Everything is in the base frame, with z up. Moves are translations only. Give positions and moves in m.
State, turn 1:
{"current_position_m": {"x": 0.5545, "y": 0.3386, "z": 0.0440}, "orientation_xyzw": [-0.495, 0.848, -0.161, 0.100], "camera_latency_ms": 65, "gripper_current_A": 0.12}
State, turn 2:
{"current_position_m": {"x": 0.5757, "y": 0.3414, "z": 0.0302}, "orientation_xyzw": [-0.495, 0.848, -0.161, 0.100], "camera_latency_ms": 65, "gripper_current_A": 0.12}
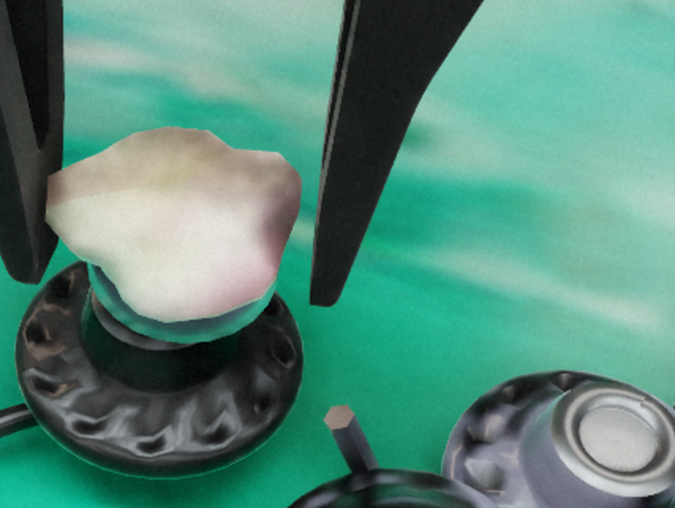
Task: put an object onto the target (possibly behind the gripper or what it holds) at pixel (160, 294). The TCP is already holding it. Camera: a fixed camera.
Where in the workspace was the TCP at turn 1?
{"x": 0.5545, "y": 0.3386, "z": 0.0440}

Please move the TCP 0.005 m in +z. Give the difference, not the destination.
{"x": 0.0000, "y": 0.0000, "z": 0.0050}
